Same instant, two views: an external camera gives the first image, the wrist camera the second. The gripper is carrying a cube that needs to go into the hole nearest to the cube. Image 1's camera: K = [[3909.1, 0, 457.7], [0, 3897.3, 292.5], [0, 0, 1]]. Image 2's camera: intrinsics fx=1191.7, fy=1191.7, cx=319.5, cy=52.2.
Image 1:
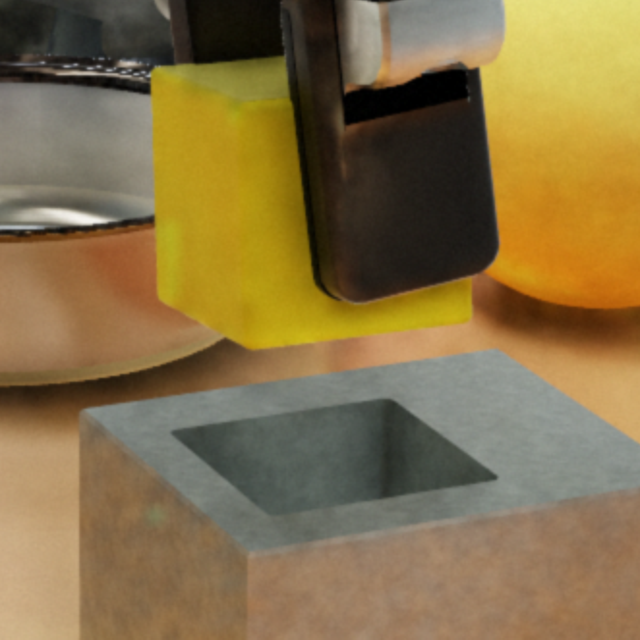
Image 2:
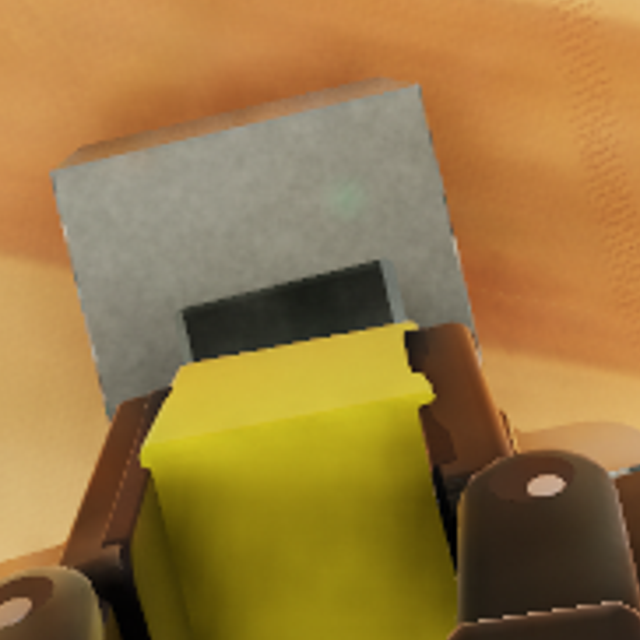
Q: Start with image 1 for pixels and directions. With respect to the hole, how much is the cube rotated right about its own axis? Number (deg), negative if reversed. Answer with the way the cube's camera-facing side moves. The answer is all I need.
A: -2

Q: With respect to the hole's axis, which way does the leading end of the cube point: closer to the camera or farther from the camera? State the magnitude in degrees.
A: 6° closer

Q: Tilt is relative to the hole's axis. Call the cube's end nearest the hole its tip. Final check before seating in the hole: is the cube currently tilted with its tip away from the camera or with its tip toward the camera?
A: It is tilted with its tip 6° toward the camera.

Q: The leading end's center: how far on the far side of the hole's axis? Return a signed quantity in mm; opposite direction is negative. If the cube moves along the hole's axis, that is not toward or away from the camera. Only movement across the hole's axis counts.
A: -0.6

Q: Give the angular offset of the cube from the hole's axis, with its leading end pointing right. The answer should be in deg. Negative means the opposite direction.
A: 2

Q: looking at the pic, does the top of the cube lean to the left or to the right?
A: left
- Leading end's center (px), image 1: (313, 313)
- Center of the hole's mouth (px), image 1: (332, 454)
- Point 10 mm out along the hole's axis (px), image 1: (333, 377)
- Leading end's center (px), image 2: (320, 459)
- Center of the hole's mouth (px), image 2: (308, 392)
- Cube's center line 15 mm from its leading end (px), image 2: (318, 510)
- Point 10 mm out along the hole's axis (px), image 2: (314, 415)
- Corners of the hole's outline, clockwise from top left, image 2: (171, 310), (392, 256), (441, 472), (223, 530)
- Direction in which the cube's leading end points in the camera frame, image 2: [0.02, -0.02, 1.00]
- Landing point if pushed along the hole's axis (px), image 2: (307, 412)
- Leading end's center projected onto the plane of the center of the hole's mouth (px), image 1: (310, 455)
